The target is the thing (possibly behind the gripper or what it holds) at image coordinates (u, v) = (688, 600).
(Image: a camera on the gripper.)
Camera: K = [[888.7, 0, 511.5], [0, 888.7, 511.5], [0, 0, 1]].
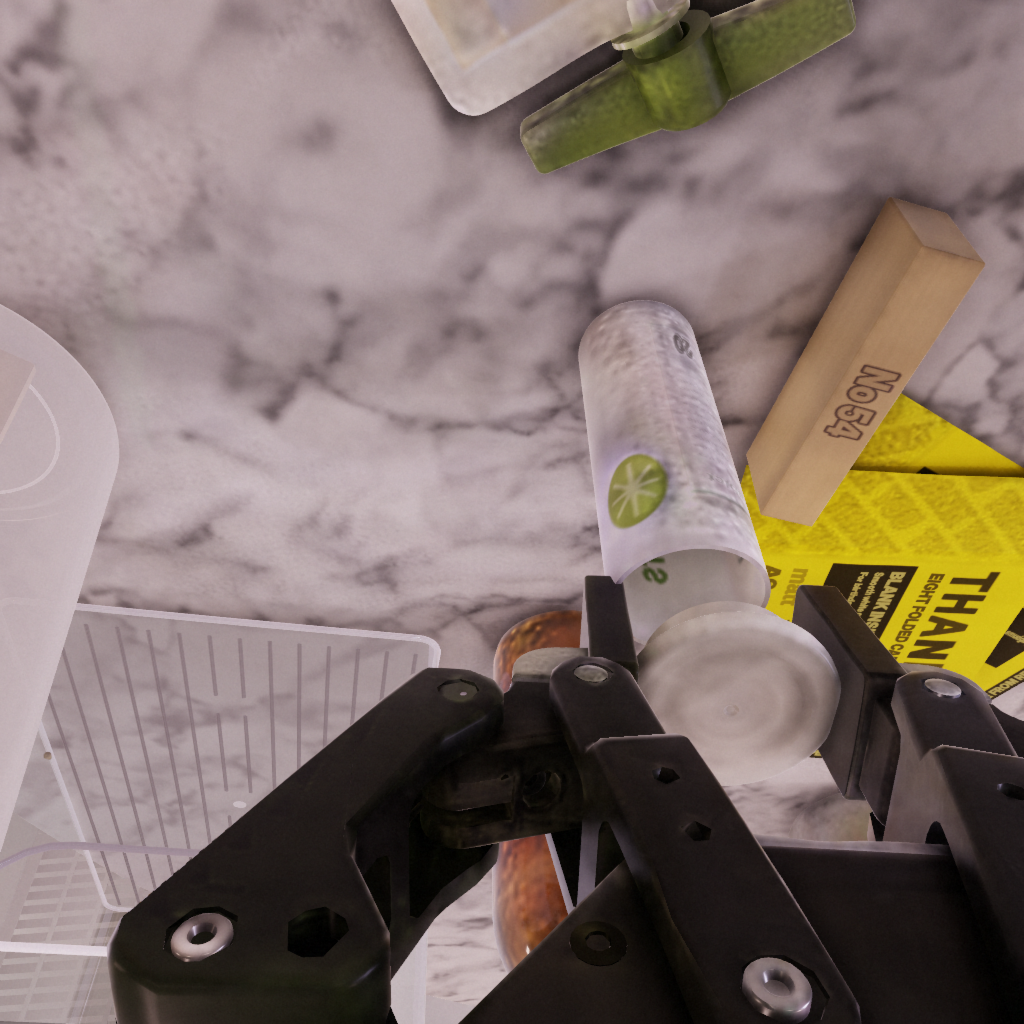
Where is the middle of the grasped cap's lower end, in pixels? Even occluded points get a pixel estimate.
[719, 666]
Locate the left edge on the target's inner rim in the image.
[614, 614]
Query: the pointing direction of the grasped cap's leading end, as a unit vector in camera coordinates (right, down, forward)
[0.04, -0.50, 0.87]
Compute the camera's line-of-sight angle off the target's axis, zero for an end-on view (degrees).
51°
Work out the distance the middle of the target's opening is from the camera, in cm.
16.8 cm
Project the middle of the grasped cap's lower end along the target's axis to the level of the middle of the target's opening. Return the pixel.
[704, 595]
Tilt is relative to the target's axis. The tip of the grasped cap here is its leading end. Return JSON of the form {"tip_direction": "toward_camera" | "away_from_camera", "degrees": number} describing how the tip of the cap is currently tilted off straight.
{"tip_direction": "away_from_camera", "degrees": 15}
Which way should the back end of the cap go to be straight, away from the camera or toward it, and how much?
Away from the camera, 15 degrees.
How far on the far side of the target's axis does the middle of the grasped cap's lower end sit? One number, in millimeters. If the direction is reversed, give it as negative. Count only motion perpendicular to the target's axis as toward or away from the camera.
0
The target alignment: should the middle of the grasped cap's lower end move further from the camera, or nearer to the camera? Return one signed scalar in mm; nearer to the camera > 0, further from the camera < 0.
0
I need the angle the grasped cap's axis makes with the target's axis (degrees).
15°
